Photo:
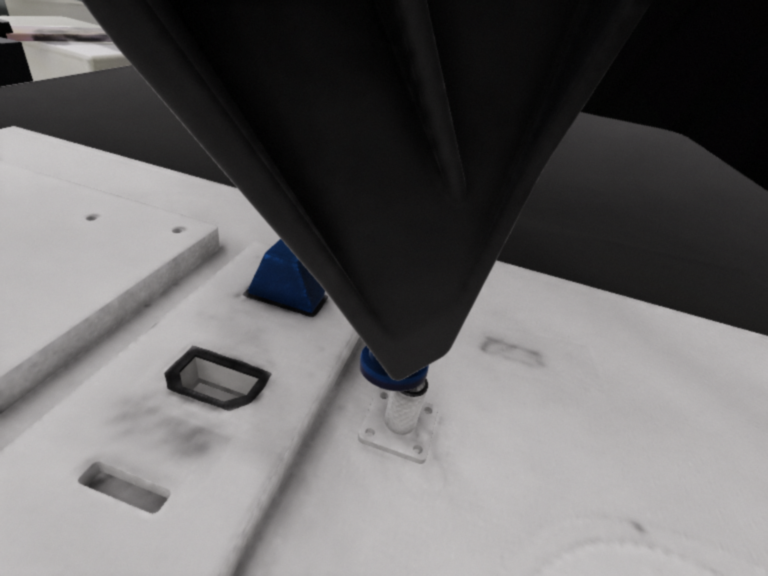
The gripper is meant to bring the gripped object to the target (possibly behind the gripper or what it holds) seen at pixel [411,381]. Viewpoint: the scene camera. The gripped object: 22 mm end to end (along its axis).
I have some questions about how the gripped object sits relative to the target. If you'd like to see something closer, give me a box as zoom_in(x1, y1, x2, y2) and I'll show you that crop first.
zoom_in(310, 310, 450, 450)
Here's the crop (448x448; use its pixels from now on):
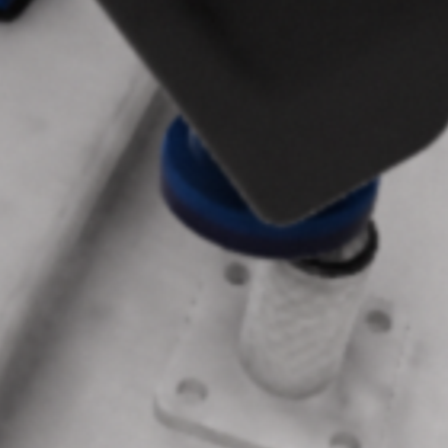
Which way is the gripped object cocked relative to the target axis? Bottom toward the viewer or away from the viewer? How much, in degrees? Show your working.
If it were straight, the gripped object would be seen about 44° from end-on
It's seen about 52° from end-on
Its rear end leans 52 - 44 = 8° away from the viewer, so its bottom points toward the viewer
So: toward, 8°
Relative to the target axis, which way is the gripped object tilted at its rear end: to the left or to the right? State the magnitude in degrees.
left, 3°
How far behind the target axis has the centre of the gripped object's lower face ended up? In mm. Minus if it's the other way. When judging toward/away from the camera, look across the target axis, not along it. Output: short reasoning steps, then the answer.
Bottom at (265, 190), target at (324, 227)
Gap along the axis ≈ 9.1 mm
Pushed straight on, it lands at (244, 279)
Its miss has a component of 71.5 px toward the viewer
Scale that way ≈ 10.58 px/mm
Offset = 71.5 / 10.58 = 6.8 mm
So: -6.8
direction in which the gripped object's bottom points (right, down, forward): [-0.12, 0.88, 0.46]
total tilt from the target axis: 8°
